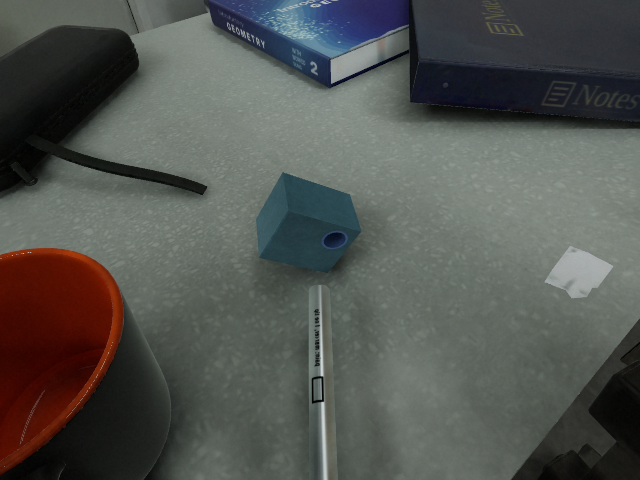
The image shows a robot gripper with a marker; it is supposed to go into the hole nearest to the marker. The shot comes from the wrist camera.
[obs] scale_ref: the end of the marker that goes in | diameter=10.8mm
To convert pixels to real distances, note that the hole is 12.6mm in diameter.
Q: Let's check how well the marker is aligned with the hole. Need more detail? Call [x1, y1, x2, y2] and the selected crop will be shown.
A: [230, 180, 420, 370]
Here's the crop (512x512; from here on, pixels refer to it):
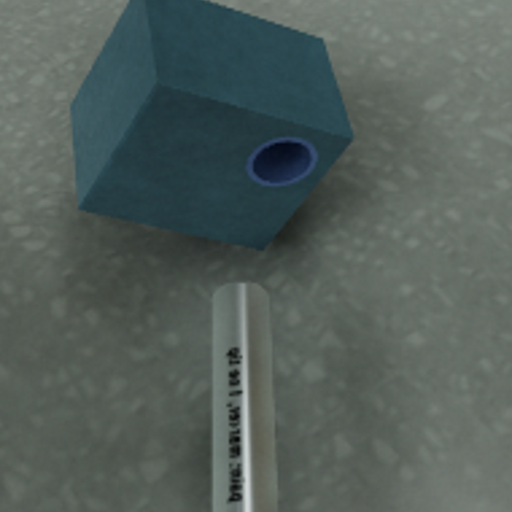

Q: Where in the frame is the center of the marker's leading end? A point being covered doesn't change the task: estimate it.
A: (240, 294)

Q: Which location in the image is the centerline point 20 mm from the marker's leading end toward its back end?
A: (242, 388)

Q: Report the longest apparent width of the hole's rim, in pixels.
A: 60

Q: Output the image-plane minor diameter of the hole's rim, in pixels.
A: 40

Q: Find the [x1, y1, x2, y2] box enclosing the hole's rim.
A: [252, 141, 311, 182]

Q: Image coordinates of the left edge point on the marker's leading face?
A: (212, 297)

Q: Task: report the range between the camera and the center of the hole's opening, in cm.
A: 23.1 cm

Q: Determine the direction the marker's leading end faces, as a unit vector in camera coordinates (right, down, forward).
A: [-0.02, -0.75, 0.67]

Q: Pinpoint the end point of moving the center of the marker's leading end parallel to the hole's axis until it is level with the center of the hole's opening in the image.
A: (215, 166)

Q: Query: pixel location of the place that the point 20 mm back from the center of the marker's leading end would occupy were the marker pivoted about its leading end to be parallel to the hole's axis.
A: (258, 386)

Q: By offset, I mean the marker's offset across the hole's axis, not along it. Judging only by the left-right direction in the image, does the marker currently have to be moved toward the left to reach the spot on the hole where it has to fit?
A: No

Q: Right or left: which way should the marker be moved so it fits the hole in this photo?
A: right

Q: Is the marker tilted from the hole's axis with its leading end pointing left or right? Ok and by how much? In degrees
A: 8° right

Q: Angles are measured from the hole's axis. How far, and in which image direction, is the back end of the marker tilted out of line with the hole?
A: 8° to the left

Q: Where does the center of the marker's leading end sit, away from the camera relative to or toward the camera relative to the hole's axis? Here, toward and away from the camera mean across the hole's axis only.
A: Toward
